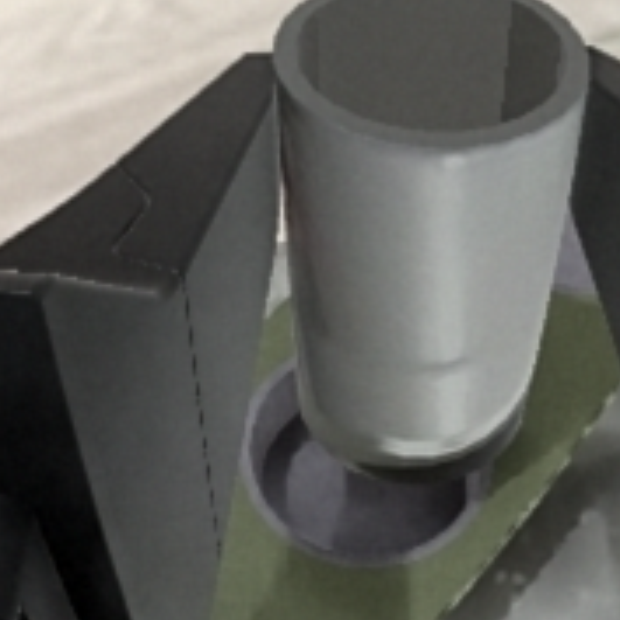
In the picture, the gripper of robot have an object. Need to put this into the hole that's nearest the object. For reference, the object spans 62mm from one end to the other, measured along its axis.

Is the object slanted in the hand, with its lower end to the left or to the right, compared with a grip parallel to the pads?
Right

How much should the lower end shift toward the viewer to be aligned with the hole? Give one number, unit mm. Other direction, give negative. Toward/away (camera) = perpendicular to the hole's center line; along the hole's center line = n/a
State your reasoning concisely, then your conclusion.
Lower end at (410, 391), hole at (365, 448)
Gap along the axis ≈ 7.7 mm
Pushed straight in, it lands at (407, 409)
Its miss has a component of 43.0 px away from the viewer
Scale that way ≈ 5.88 px/mm
Offset = 43.0 / 5.88 = 7.3 mm
=> 7.3

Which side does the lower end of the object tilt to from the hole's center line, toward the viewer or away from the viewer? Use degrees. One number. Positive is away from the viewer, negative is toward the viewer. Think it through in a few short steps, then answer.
If it were straight, the object would be seen about 22° from end-on
It's seen about 35° from end-on
Its rear end leans 35 - 22 = 13° away from the viewer, so its lower end points toward the viewer
=> -13
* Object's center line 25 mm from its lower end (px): (418, 283)
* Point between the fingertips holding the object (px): (401, 91)
